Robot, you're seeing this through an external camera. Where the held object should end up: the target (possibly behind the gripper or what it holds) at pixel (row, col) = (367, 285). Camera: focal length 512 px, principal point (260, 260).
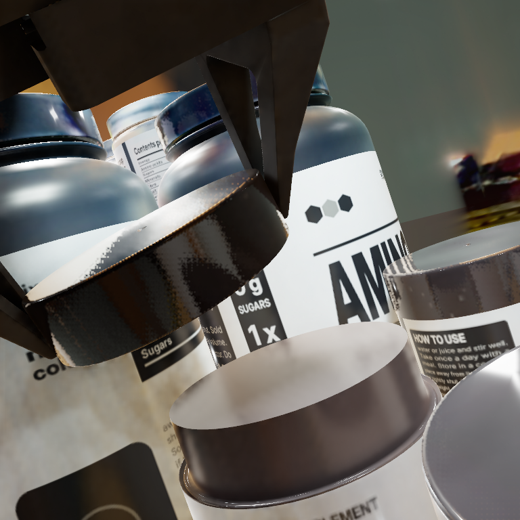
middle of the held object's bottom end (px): (176, 286)
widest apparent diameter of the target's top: 251 px
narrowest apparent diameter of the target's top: 71 px
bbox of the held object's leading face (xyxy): [61, 223, 289, 367]
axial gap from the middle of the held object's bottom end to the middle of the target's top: 37.5 mm
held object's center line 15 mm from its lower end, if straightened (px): (162, 248)
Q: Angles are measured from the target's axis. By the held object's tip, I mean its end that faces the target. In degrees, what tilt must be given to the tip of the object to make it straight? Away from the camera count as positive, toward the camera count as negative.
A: -11°
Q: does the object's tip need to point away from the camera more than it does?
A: no
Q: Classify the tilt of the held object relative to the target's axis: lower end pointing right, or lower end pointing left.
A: right
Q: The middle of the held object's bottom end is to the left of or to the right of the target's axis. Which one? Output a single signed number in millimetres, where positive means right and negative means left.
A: -26.6
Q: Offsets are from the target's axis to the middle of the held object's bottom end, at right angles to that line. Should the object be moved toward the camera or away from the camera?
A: toward the camera
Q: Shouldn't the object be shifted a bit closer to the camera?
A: Yes
